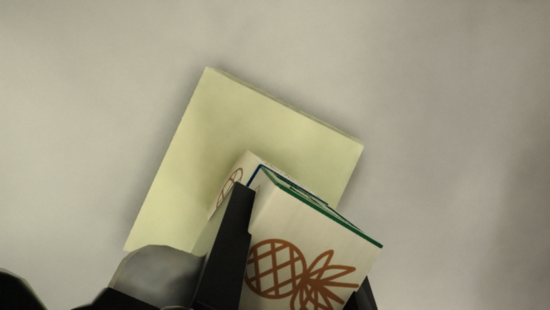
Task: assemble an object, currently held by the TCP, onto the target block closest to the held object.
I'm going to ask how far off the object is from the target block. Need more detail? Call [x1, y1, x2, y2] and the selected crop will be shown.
[170, 110, 370, 310]
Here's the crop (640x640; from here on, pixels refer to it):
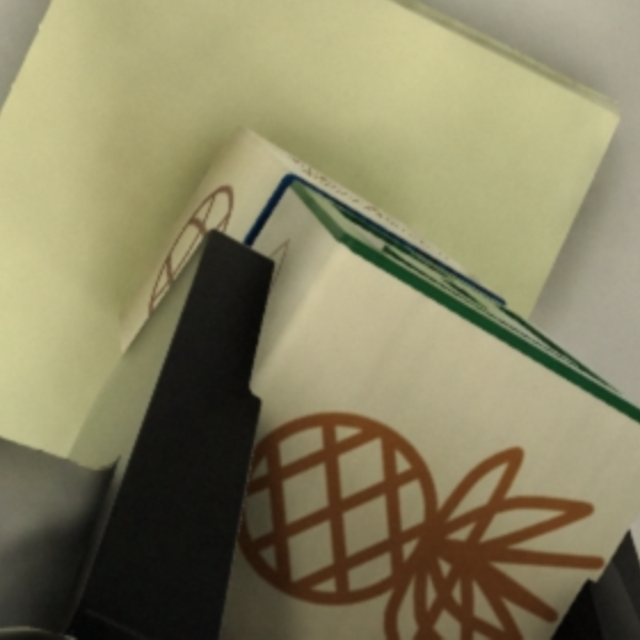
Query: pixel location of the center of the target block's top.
(330, 361)
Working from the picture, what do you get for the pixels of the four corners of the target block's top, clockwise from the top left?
(289, 169), (512, 301), (367, 533), (129, 427)
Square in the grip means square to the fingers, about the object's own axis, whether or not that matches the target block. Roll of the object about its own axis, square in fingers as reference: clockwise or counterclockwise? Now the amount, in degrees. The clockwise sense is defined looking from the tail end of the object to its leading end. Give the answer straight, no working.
clockwise, 1 deg
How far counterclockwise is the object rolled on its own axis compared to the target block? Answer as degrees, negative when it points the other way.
0
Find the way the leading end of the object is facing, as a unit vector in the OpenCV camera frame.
[-0.16, -0.09, 0.98]
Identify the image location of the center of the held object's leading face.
(339, 378)
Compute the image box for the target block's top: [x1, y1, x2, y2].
[129, 169, 512, 533]
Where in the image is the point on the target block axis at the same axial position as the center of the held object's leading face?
(338, 373)
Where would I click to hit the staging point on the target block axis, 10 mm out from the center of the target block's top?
(359, 405)
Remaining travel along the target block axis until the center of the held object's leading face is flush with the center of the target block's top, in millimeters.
3.0 mm
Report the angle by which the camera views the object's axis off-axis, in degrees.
22 deg
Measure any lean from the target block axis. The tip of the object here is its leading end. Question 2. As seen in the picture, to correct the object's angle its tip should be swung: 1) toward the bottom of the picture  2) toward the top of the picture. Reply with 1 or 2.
2
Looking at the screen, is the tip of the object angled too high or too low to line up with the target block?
Too low
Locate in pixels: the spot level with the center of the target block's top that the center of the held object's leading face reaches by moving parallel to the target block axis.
(331, 365)
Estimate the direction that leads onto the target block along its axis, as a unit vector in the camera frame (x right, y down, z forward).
[-0.28, -0.18, 0.94]
